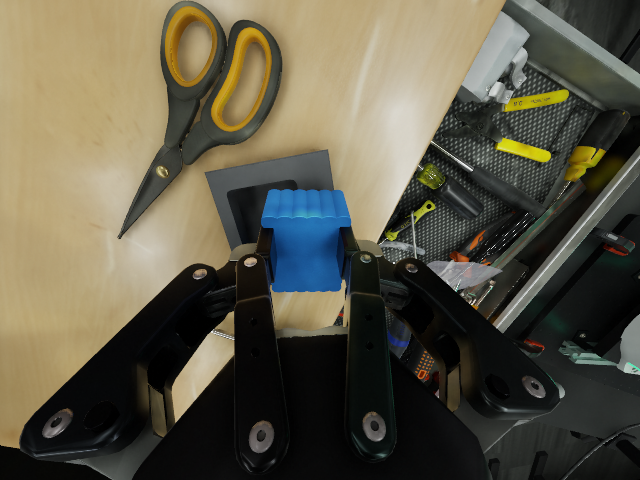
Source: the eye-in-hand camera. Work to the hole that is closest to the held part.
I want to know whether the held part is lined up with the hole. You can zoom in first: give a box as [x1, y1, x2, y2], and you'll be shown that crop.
[170, 110, 410, 350]
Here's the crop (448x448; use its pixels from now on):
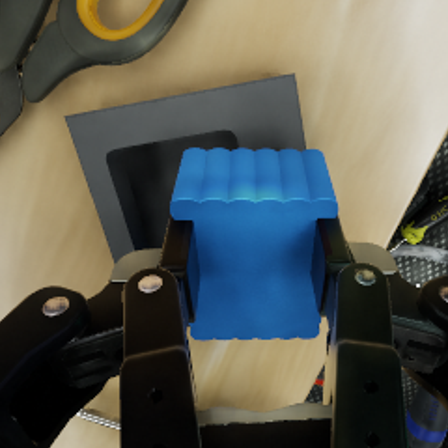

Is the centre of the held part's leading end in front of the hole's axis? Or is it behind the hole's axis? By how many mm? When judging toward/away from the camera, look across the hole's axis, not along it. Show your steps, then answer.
Leading end at (255, 224), hole at (191, 224)
Gap along the axis ≈ 13.4 mm
Pushed straight in, it lands at (255, 214)
Its miss has a component of 26.5 px toward the viewer
Scale that way ≈ 2.4 px/mm
Offset = 26.5 / 2.4 = 11.0 mm
Answer: 11.0 mm in front

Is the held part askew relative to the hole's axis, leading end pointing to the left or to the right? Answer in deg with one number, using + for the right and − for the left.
-8

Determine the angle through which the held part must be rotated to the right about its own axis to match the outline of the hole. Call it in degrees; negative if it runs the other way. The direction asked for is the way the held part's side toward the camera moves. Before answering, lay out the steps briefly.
Across its leading end, its midline runs from (191, 225) to (317, 223)
Matched to the hole, that would run from (193, 234) to (317, 214)
So it's rolled about 11° to the right
Answer: -11

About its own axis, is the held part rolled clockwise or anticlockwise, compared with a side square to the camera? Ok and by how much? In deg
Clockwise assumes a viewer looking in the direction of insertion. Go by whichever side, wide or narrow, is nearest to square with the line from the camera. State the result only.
2° clockwise

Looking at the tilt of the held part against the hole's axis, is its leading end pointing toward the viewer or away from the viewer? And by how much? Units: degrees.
20° toward

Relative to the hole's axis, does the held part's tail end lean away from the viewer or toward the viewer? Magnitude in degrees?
20° away

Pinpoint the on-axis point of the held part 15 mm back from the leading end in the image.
(256, 252)

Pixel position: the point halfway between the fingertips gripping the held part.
(254, 208)

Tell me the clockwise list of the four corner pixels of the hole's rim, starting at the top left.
(102, 151), (235, 126), (268, 287), (153, 307)

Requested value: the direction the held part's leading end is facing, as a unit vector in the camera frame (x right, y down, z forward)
[-0.07, -0.66, 0.75]

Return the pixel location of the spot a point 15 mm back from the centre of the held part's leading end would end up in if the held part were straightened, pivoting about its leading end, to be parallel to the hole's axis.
(254, 238)
